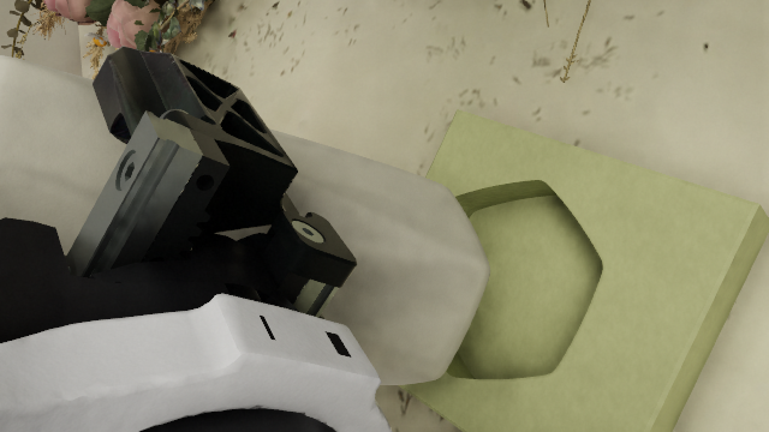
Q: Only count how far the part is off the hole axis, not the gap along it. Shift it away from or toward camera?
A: Toward
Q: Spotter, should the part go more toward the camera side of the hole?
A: Yes
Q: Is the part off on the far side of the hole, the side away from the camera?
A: Yes
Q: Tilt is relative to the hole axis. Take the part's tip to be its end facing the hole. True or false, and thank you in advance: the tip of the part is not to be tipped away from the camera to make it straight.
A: False
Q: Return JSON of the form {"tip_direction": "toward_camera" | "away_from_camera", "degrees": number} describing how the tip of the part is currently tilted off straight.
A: {"tip_direction": "toward_camera", "degrees": 8}
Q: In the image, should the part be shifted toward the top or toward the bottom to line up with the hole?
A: Toward the top
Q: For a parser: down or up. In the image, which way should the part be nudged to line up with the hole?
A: up
